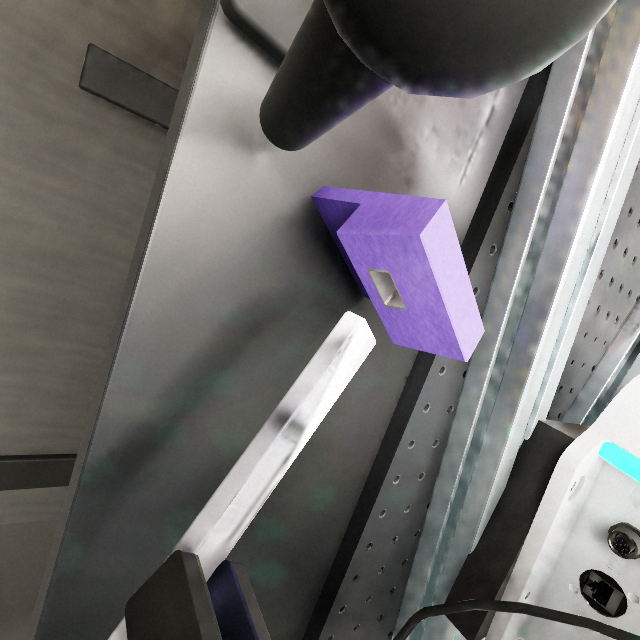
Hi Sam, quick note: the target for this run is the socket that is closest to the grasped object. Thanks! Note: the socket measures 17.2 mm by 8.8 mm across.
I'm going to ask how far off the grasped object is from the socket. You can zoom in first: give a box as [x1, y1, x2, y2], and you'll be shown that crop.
[220, 250, 490, 520]
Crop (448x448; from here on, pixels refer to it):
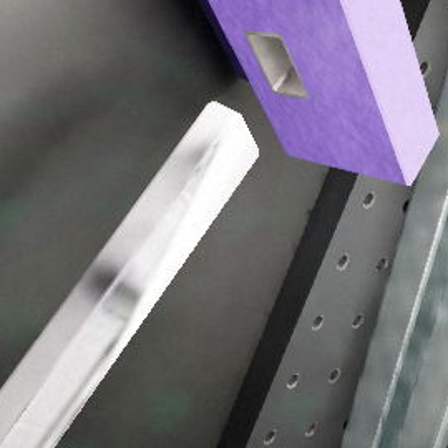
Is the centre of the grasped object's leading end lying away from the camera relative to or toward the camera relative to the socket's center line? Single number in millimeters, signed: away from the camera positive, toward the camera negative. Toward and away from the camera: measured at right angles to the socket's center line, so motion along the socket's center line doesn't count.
0
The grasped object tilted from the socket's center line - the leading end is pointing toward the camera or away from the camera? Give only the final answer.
toward
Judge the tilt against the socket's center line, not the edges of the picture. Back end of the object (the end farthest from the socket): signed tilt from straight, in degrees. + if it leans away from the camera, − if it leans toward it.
12°
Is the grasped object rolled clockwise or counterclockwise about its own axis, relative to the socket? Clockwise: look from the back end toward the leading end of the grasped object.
clockwise
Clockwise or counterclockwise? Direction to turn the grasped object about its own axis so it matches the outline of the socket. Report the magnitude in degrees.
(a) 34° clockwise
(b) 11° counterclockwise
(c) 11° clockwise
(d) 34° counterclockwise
b
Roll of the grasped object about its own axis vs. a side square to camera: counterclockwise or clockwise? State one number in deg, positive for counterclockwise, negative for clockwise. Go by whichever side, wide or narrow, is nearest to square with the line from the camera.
32
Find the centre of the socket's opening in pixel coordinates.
(277, 66)
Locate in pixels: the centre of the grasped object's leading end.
(238, 123)
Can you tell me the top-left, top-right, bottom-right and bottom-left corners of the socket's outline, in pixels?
(246, 34), (280, 37), (307, 97), (274, 91)
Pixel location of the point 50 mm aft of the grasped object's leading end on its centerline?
(89, 330)
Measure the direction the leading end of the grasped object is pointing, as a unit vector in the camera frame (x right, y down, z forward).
[0.59, -0.79, 0.19]
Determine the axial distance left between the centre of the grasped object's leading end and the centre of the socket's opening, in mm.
16 mm
